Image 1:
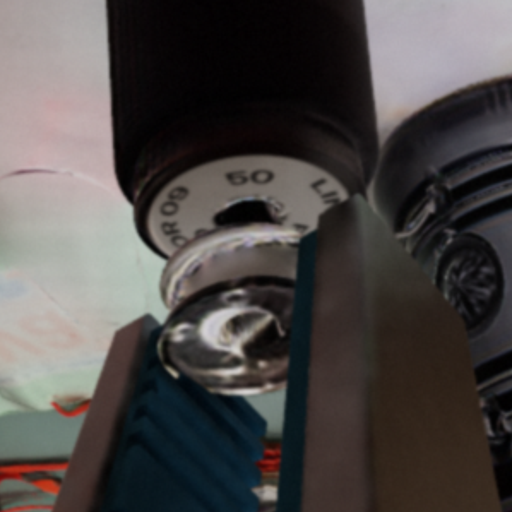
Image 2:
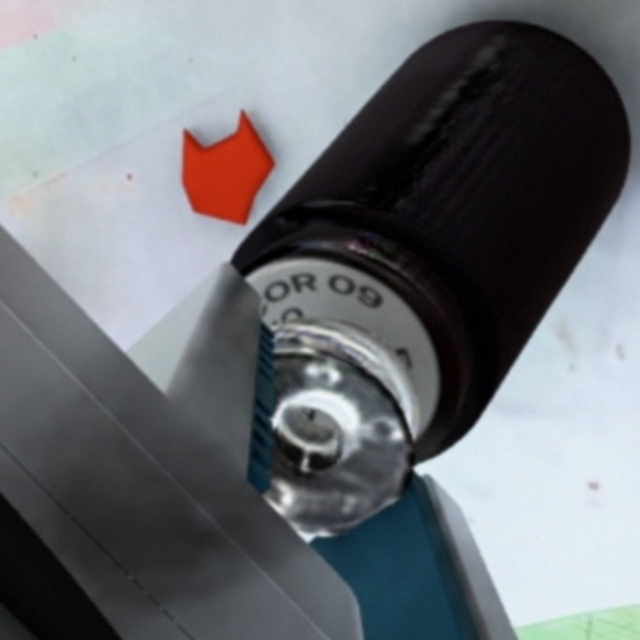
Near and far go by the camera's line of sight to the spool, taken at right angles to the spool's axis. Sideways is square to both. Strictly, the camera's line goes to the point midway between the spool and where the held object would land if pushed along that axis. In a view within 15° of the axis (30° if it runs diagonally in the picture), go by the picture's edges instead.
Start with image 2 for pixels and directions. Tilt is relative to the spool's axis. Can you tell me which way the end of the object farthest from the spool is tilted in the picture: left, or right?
Right
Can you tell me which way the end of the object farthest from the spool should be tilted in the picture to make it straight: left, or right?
Left
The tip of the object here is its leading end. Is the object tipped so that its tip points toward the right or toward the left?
Its tip points toward the left.
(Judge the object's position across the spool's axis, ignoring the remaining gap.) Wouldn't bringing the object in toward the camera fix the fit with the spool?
No
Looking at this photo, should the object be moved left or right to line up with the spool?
It should be moved left.
